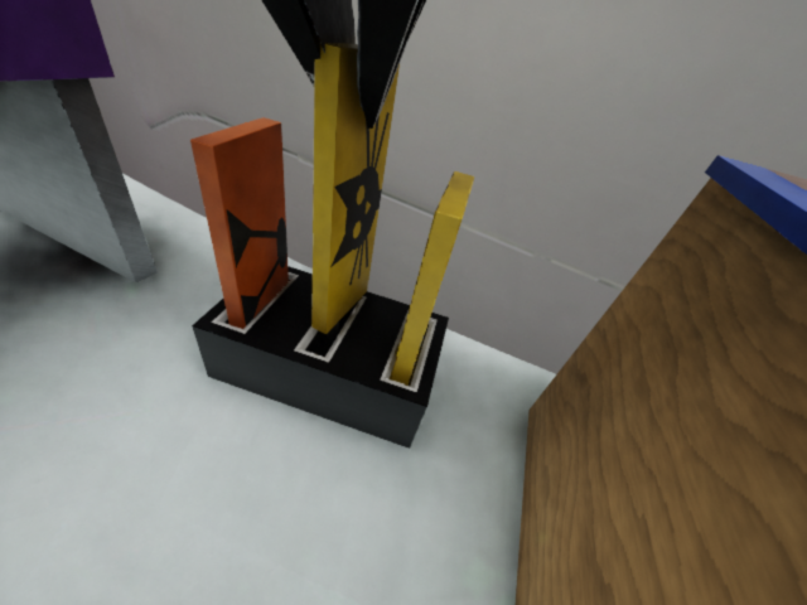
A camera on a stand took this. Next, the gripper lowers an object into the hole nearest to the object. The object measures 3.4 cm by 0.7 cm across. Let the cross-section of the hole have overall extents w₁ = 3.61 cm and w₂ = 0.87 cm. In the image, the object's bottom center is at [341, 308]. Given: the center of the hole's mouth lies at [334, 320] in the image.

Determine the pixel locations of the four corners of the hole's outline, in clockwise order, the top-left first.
[340, 291], [361, 298], [326, 357], [300, 348]
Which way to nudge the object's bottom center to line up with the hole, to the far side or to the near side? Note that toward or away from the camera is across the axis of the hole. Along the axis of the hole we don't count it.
near side
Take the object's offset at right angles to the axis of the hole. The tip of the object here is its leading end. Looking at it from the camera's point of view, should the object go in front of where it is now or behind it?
front
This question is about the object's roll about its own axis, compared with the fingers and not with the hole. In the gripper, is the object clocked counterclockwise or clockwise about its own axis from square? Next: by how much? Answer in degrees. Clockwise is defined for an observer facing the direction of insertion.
13.1 degrees clockwise
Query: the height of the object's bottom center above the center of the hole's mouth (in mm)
0.6
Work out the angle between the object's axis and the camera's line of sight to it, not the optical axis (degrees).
48.3
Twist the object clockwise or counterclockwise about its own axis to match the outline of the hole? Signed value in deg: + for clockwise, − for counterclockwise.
-9.4
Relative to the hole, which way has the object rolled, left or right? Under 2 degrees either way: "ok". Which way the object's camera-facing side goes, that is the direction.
left
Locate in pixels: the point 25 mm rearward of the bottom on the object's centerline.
[345, 260]
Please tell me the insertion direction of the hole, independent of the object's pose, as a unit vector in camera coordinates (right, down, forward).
[-0.18, 0.75, 0.64]
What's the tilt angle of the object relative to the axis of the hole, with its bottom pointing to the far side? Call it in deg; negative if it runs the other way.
-0.8
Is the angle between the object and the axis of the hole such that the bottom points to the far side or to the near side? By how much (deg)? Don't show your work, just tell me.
0.8 degrees to the near side
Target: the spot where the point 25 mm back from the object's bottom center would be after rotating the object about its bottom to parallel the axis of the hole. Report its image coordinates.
[345, 260]
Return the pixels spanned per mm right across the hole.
2.4
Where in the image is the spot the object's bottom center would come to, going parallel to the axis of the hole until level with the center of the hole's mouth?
[341, 309]
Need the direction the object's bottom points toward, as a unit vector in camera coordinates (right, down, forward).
[-0.18, 0.76, 0.63]
